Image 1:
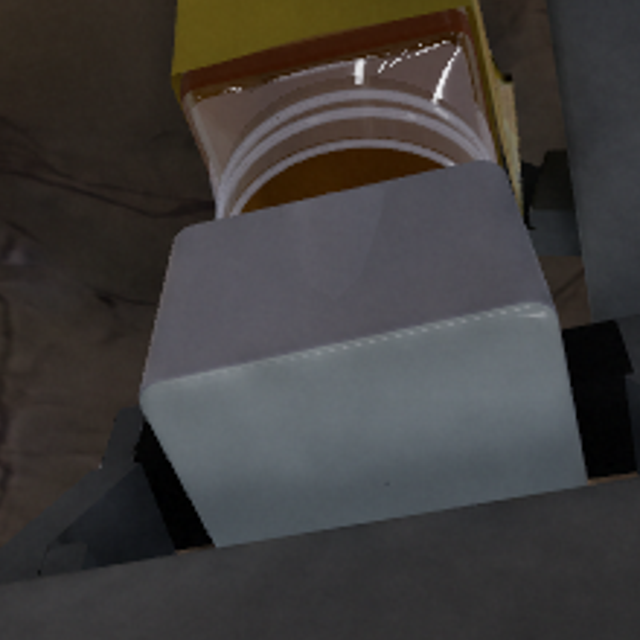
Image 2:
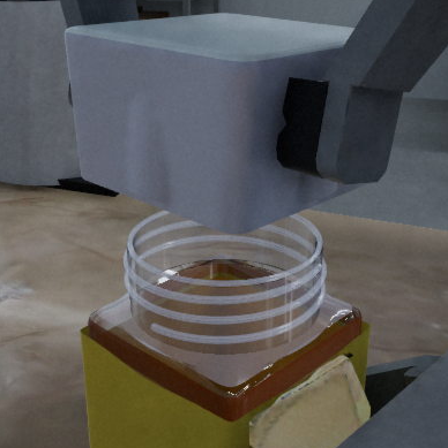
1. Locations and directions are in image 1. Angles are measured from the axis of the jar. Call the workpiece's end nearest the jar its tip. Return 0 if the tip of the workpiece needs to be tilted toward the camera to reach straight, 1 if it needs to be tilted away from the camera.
0
